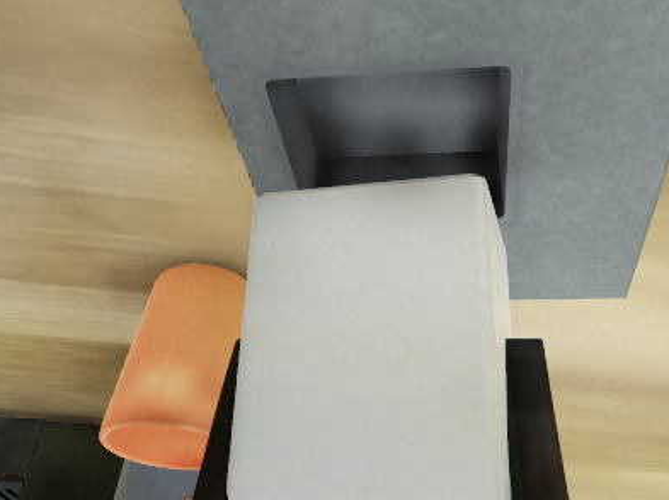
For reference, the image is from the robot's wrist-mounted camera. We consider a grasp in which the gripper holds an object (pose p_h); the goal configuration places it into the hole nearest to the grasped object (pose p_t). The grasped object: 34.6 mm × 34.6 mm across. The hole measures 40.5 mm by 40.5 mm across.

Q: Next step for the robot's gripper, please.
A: Tilt the object's back end 16° nearer to the camera, pivoting on its leading end. Roll it 8° clockwise, as seen from its back end. Shift the object 2 mm further from the camera. Then slide it straight in.

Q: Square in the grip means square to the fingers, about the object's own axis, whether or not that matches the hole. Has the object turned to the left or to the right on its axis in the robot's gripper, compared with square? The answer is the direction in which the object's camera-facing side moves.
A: Left

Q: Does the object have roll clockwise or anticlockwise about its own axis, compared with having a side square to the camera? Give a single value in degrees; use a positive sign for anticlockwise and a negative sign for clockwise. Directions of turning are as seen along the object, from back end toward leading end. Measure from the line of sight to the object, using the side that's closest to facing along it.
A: 14
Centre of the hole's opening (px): [396, 156]
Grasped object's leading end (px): [391, 222]
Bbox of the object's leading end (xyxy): [251, 169, 506, 260]
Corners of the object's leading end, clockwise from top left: [251, 191], [484, 169], [506, 248], [325, 260]
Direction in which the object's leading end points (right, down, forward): [0.01, -0.91, 0.42]
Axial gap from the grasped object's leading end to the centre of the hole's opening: 17 mm
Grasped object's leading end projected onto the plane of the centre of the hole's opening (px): [394, 148]
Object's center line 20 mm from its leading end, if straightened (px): [387, 332]
